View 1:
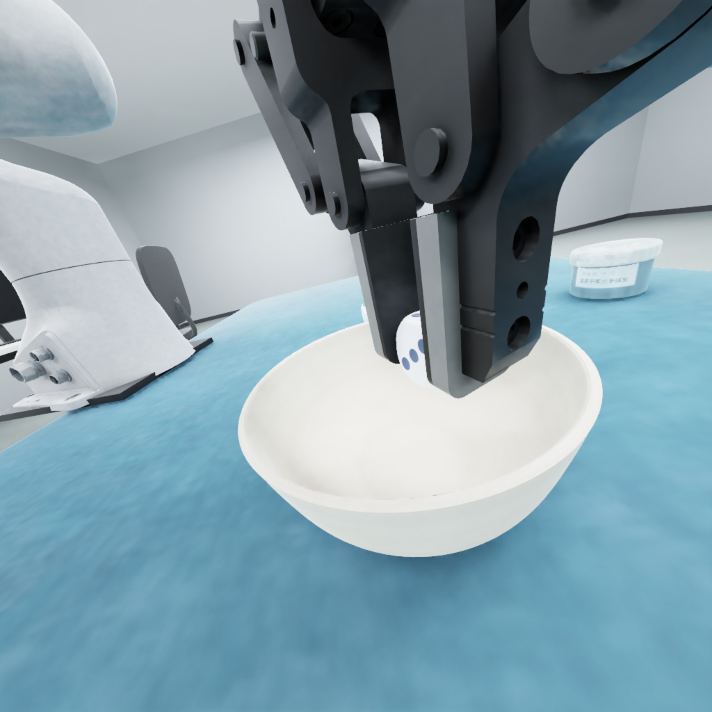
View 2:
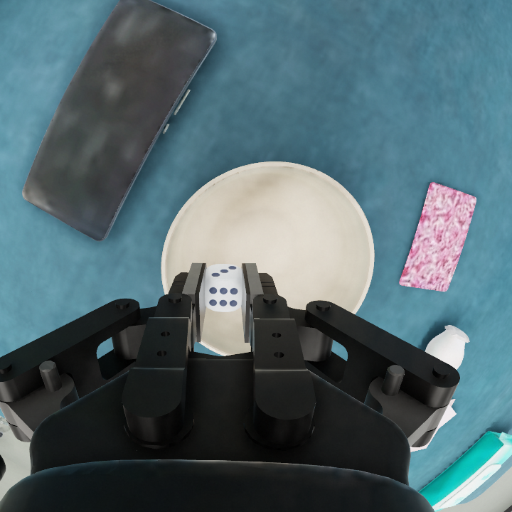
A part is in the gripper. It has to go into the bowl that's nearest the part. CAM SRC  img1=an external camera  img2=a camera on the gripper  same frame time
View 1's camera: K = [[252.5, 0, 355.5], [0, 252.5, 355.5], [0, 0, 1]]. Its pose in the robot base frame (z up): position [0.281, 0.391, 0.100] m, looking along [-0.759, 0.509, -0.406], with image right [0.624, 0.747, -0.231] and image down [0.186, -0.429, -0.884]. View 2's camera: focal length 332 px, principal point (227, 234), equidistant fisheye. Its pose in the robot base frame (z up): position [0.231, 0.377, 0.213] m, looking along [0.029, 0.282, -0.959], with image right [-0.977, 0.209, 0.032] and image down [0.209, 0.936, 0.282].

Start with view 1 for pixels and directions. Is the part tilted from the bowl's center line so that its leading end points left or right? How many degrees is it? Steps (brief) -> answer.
Leading end at (440, 375)
10 mm back along its center line: (439, 342)
If it were straight, that would be at (436, 343)
The difference has a component of 2.9 px right
At about 3.83 px/mm, that's 2.9 / 3.83 = 0.8 mm
Its back end leans asin(0.8 / 10) = 5° that way, so its leading end points left
=> left, 5 deg

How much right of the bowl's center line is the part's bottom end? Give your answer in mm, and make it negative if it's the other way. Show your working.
Leading end at (440, 375), bowl at (392, 361)
Gap along the axis ≈ 4.0 mm
Pushed straight in, it lands at (441, 386)
Its miss has a component of 44.1 px right
Scale that way ≈ 3.02 px/mm
Offset = 44.1 / 3.02 = 14.6 mm
=> 14.6

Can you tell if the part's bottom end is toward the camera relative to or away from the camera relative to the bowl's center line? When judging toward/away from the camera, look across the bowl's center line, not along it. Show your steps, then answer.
View 1: leading end at (440, 375), bowl at (392, 361)
View 2: leading end at (223, 278), bowl at (272, 274)
Let g be the gap along the axis, d the offset away from view 1's camera, and s the offset to the right in view 1
s ≈ 14.6 mm
In view 1 it looks -6.5 mm out along the axis: 0.89 g + 0.45 d - 0.04 s = -6.5
In view 2 it looks -7.5 mm out along the axis: 0.43 g + 0.77 d + 0.48 s = -7.5
Solving: g = 4.0 mm, d = -21.1 mm
=> toward
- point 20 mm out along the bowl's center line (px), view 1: (382, 311)
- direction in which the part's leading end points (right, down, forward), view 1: [0.15, 0.91, 0.39]
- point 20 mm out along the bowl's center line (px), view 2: (279, 291)
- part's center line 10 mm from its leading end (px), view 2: (223, 288)
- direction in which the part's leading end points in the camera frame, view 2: [-0.02, -0.36, 0.93]
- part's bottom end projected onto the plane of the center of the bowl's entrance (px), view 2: (223, 275)

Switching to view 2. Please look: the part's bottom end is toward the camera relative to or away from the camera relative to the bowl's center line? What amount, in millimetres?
toward, 6.0 mm

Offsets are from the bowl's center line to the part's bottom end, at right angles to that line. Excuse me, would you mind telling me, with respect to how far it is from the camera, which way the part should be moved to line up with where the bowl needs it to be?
Farther from the camera
